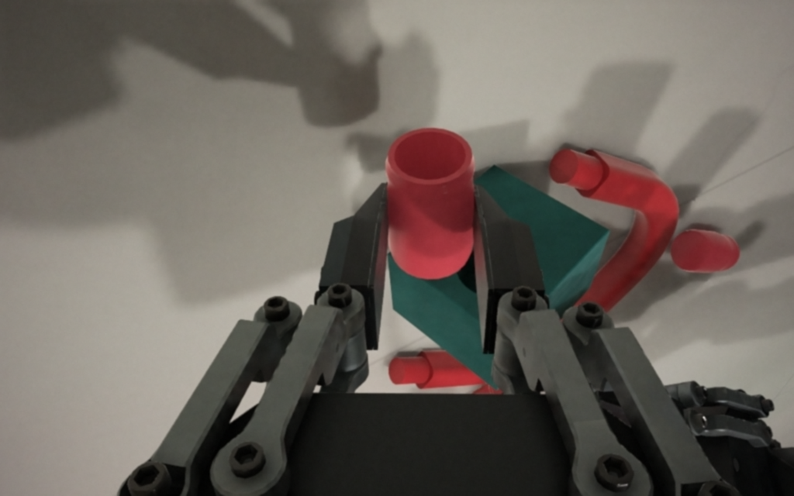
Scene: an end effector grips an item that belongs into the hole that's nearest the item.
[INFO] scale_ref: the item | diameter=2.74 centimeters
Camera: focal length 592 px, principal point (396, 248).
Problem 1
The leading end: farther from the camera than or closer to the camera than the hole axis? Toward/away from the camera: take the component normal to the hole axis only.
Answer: closer
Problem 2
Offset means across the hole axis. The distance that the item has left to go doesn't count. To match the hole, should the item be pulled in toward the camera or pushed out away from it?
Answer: Pushed out
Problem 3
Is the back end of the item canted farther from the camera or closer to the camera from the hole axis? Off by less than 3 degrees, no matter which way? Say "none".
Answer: none
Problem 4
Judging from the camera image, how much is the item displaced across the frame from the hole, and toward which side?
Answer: 22.3 mm toward the left
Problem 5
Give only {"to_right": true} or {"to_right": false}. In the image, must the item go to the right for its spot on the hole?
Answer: {"to_right": true}
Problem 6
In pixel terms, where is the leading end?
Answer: (430, 250)
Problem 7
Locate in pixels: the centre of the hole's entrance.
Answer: (493, 266)
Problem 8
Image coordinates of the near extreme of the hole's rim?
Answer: (492, 297)
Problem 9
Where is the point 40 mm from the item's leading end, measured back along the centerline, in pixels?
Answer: (429, 160)
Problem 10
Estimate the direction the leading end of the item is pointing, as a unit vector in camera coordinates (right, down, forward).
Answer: [0.05, 0.64, 0.77]
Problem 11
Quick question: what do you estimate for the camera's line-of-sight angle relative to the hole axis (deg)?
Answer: 37.4 degrees
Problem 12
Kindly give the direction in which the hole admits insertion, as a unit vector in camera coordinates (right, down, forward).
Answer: [0.05, 0.63, 0.78]
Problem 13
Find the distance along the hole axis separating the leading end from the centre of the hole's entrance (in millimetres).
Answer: 28.2 mm
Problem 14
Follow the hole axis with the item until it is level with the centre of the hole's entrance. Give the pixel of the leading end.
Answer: (431, 298)
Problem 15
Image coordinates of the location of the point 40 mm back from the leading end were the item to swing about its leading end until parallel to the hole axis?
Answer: (429, 161)
